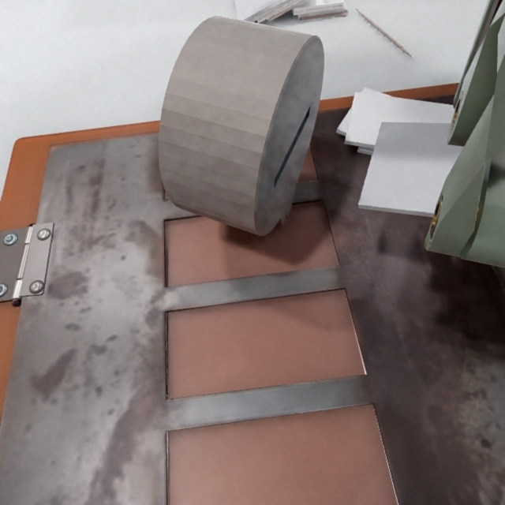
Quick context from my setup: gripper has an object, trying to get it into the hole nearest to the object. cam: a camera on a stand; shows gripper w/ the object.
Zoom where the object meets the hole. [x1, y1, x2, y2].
[245, 10, 505, 270]
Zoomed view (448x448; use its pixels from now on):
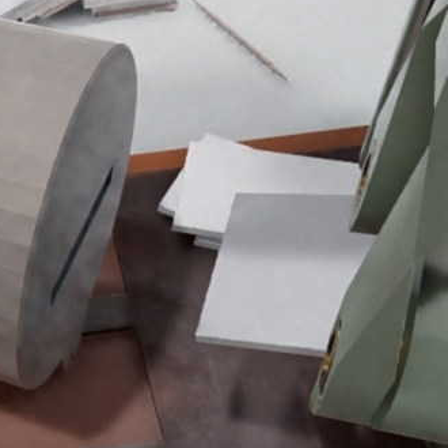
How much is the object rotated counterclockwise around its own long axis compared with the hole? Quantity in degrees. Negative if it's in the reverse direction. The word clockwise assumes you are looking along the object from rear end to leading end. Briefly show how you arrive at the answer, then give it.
Across its leading end, its midline runs from [196, 337] to [235, 196]
Matched to the hole, that would run from [195, 332] to [235, 202]
So it's rolled about 6° counterclockwise
Answer: 6
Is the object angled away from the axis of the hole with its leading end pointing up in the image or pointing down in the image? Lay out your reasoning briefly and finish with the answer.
Leading end at [216, 264]
20 mm back along its center line: [326, 271]
If it were straight, that would be at [319, 292]
The difference has a component of 21.7 px up in the image
At about 5.63 px/mm, that's 21.7 / 5.63 = 3.9 mm
Its rear end leans asin(3.9 / 20) = 11° that way, so its leading end points down in the image
Answer: Down
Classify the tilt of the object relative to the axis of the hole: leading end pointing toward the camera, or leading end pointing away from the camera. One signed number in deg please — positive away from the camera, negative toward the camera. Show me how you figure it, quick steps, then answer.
If it were straight, the object would be seen about 90° from end-on
It's seen about 80° from end-on
Its rear end leans 90 - 80 = 10° toward the camera, so its leading end points away from the camera
Answer: 10
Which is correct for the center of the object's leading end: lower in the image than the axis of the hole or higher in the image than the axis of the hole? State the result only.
Higher
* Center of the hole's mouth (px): [83, 232]
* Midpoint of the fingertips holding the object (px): [406, 278]
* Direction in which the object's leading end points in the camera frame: [-0.89, -0.17, 0.43]
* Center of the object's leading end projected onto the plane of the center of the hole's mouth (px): [83, 227]
